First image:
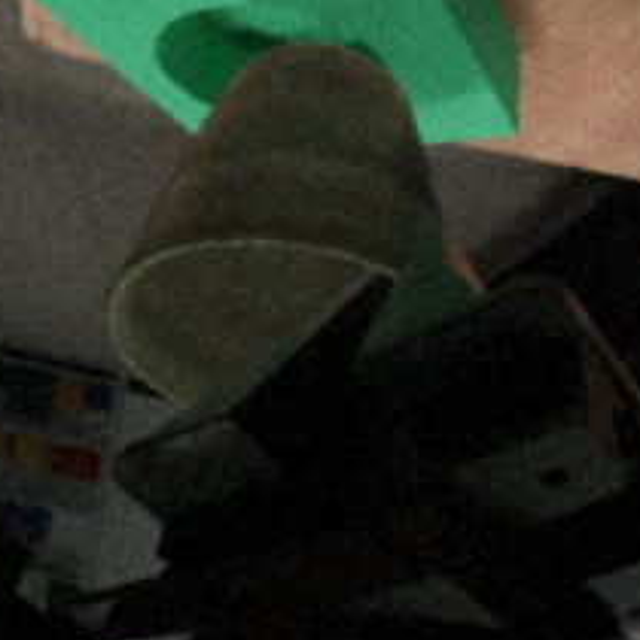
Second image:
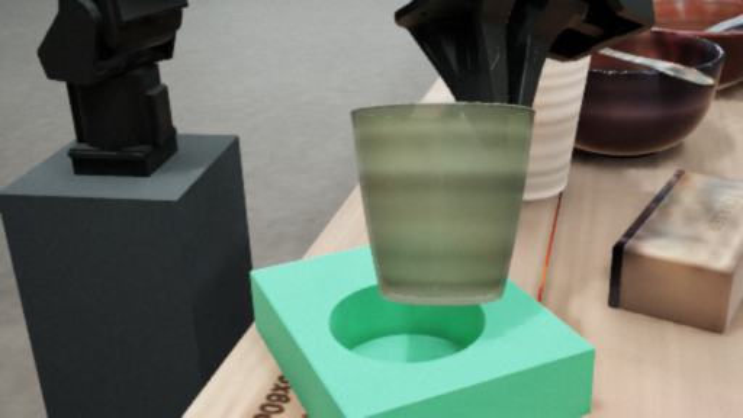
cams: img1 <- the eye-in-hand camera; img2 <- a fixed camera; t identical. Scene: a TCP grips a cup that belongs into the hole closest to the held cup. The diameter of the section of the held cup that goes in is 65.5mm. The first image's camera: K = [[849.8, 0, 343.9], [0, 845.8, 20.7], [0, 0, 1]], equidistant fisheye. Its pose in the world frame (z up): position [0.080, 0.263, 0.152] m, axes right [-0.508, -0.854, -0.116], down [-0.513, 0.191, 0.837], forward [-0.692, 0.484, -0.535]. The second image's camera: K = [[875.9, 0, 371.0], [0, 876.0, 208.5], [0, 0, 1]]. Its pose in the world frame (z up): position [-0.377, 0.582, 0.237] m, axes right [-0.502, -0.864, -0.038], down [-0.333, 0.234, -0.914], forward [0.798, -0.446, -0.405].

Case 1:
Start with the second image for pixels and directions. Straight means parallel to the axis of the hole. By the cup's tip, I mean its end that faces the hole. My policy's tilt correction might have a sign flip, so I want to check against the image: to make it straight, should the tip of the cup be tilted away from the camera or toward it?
The tip should be tilted away from the camera.

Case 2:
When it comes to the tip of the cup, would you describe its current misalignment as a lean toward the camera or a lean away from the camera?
Toward

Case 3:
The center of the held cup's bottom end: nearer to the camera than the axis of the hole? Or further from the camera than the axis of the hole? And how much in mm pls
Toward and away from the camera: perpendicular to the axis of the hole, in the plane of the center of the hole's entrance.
nearer, 1.2 mm

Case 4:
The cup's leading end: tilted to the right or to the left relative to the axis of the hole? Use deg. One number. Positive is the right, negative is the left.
-1

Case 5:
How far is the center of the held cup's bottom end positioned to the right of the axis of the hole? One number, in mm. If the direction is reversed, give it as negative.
15.4

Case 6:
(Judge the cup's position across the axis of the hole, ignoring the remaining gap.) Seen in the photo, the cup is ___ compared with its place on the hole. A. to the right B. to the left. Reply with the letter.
A
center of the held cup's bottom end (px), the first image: (317, 113)
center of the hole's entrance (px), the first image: (270, 72)
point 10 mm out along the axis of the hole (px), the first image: (265, 102)
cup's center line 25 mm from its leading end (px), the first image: (308, 175)
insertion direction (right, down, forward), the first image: [0.12, -0.84, 0.54]
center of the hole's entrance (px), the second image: (406, 318)
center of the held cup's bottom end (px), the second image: (441, 298)
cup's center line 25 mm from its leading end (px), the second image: (441, 241)
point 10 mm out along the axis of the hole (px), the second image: (406, 299)
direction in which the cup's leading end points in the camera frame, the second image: [0.00, 1.00, 0.02]
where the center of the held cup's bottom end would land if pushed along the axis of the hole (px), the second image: (441, 319)
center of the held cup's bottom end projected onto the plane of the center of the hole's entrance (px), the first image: (322, 80)

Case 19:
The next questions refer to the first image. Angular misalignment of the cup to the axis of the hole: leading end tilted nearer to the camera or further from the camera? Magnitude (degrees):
further, 23°
